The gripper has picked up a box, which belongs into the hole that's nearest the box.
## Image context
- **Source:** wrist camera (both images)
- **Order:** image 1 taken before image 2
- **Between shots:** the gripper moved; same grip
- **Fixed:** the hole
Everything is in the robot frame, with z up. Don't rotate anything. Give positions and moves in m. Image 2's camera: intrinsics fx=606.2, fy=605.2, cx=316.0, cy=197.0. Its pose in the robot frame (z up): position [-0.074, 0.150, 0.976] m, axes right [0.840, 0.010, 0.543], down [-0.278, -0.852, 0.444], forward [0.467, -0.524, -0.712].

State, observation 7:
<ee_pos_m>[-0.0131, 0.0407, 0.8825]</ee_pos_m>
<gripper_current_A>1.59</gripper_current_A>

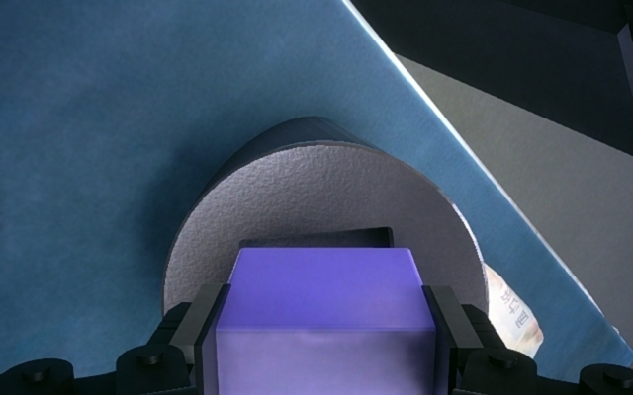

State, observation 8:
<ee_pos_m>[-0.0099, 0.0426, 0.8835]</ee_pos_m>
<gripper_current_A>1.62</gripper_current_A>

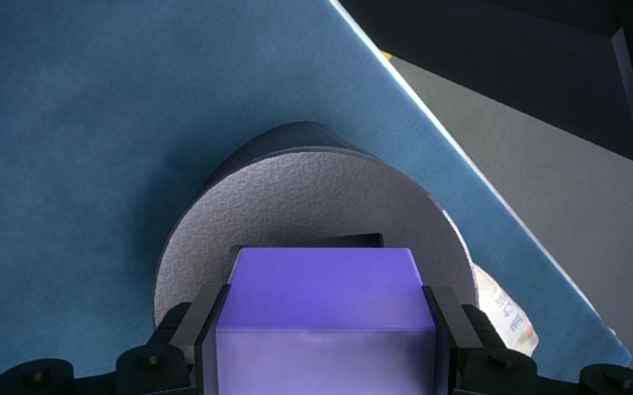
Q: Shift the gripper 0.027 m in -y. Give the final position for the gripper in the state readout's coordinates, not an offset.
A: [-0.0099, 0.0156, 0.8835]
